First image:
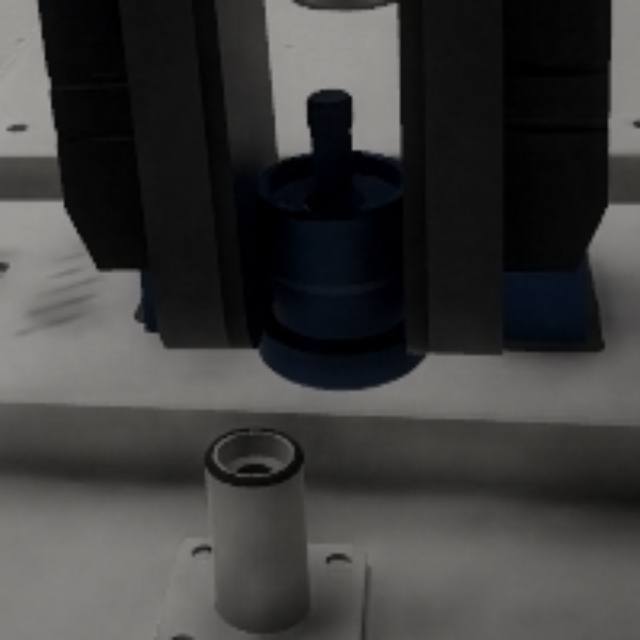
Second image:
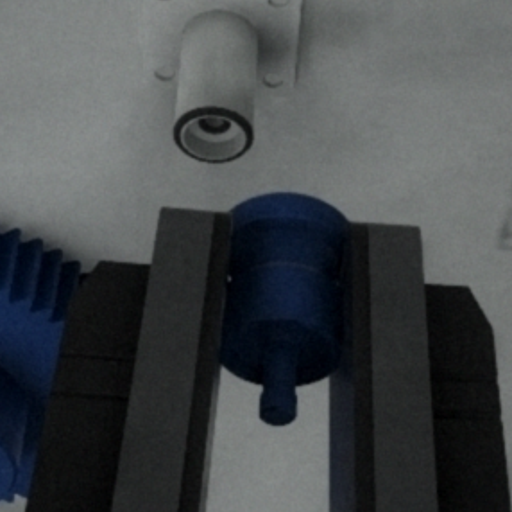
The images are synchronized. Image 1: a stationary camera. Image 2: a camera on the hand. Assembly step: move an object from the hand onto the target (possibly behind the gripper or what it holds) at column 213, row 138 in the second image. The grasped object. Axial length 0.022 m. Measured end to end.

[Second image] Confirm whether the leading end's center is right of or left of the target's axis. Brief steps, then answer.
Leading end at [286, 232], target at [213, 138]
Gap along the axis ≈ 11.2 mm
Pushed straight on, it lands at [288, 151]
Its miss has a component of 75.8 px right
Scale that way ≈ 9.5 px/mm
Offset = 75.8 / 9.5 = 8.0 mm
=> Right
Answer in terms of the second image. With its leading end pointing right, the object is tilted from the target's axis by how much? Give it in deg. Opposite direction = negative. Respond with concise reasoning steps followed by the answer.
Leading end at [286, 232]
20 mm back along its center line: [278, 403]
If it were straight, that would be at [282, 400]
The difference has a component of 3.7 px left
At about 10.86 px/mm, that's 3.7 / 10.86 = 0.3 mm
Its rear end leans asin(0.3 / 20) = 1° that way, so its leading end points right
=> 1
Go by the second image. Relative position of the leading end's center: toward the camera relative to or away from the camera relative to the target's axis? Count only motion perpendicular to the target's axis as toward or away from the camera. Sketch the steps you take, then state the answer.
The second image: leading end at [286, 232], target at [213, 138]
The first image: leading end at [343, 347], target at [253, 453]
Let g be the gap along the axis, d the offset away from the second image's camera, and s the offset to the right in the second image
s ≈ 8.0 mm
In the second image it looks 8.9 mm out along the axis: 0.73 g + 0.68 d - 0.02 s = 8.9
In the first image it looks 7.9 mm out along the axis: 0.83 g - 0.55 d - 0.08 s = 7.9
Solving: g = 11.2 mm, d = 1.3 mm
=> Away
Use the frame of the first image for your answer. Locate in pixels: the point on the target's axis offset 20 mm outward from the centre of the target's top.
[239, 239]
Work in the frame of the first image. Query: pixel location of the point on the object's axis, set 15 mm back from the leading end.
[333, 176]
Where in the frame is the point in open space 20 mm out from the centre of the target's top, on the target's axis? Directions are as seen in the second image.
[202, 290]
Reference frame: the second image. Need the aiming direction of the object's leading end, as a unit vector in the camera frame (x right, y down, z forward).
[-0.03, -0.77, 0.63]
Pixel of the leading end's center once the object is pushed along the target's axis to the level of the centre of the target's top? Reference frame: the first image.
[348, 466]
